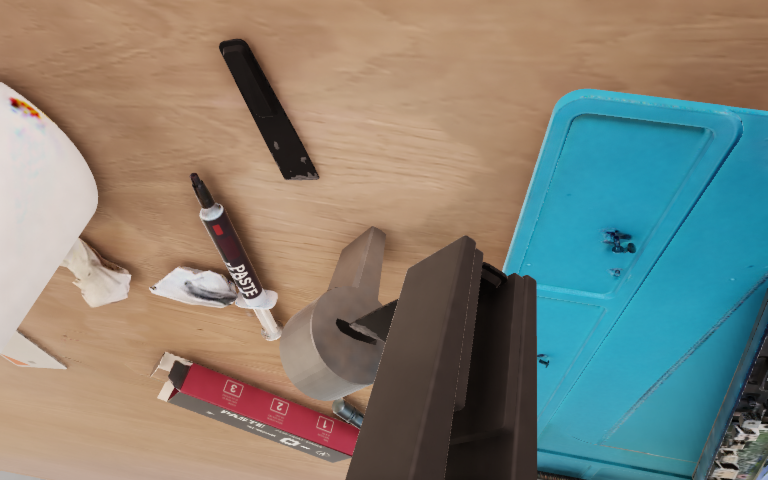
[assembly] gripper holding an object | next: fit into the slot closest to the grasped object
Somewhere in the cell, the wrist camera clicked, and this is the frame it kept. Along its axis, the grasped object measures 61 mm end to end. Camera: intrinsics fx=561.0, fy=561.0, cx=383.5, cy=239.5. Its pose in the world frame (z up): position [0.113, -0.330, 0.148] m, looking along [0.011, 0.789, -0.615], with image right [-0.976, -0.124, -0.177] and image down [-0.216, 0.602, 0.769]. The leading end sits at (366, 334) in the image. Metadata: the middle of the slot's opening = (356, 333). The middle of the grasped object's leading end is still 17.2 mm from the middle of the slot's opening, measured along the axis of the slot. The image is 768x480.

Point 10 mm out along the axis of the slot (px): (371, 324)
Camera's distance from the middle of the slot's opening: 20.7 cm
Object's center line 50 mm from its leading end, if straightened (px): (469, 276)
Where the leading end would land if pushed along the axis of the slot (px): (339, 349)
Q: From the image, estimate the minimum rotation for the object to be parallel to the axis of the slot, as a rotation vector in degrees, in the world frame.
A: [3, -2, 0]
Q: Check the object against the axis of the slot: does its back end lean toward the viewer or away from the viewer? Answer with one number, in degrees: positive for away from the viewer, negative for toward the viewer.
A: -3
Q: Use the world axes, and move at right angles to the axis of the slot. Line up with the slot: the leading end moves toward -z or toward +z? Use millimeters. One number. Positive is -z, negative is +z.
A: +9.0
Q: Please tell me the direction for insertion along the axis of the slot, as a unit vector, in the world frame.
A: [0.48, 0.88, 0.00]
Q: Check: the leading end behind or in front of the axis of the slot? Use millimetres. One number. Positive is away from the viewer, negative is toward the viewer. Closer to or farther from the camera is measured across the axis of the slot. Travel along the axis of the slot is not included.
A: -10.2
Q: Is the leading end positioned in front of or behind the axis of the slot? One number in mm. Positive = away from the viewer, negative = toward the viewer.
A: -10.2
